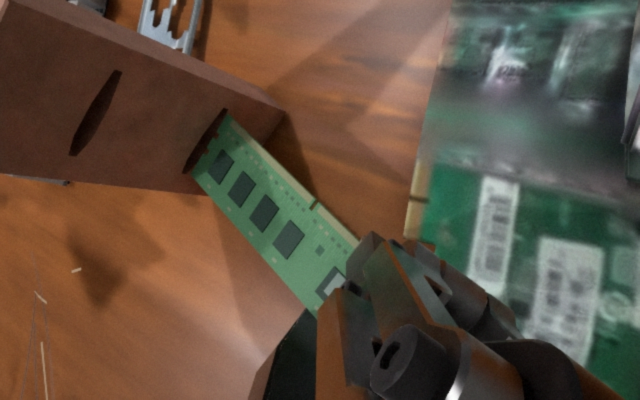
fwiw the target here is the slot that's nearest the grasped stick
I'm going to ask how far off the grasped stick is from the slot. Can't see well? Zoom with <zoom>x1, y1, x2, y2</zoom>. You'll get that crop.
<zoom>40, 10, 360, 330</zoom>
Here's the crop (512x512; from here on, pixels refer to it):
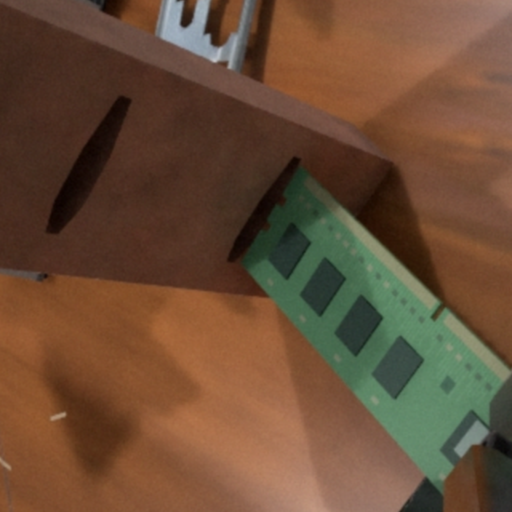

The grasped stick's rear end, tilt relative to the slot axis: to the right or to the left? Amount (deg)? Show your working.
Leading end at (270, 215)
50 mm back along its center line: (390, 346)
If it were straight, that would be at (386, 349)
The difference has a component of 5.4 px to the right
At about 4.52 px/mm, that's 5.4 / 4.52 = 1.2 mm
Its rear end leans asin(1.2 / 50) = 1° that way, so its leading end points to the left
Answer: 1° right

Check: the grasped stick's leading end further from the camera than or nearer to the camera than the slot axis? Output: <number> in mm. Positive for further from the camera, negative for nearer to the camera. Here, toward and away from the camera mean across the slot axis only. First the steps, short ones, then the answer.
Leading end at (270, 215), slot at (263, 211)
Gap along the axis ≈ 1.0 mm
Pushed straight in, it lands at (268, 213)
Its miss has a component of 5.0 px further from the camera
Scale that way ≈ 2.66 px/mm
Offset = 5.0 / 2.66 = 1.9 mm
Answer: 1.9
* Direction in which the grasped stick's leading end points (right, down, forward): [-0.64, -0.63, 0.44]
